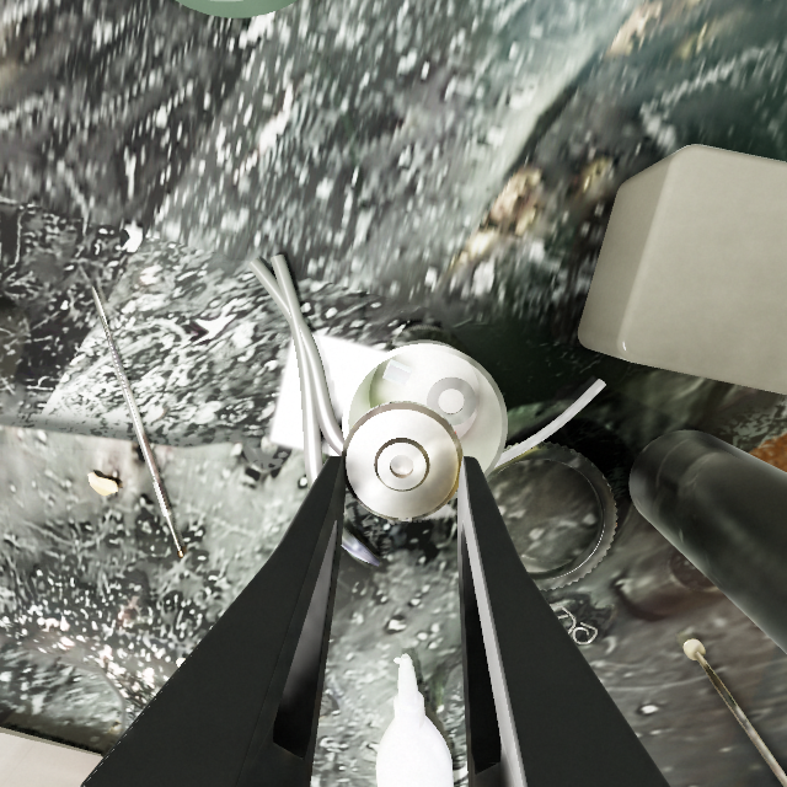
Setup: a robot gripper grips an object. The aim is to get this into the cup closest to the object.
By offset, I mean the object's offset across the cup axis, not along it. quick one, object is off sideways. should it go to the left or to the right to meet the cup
to the right
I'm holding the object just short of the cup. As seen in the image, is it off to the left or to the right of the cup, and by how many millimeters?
To the left, 5.8 mm
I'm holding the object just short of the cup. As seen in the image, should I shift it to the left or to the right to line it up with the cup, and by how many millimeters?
To the right, 5.8 mm
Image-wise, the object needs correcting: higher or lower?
Lower
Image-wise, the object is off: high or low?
High
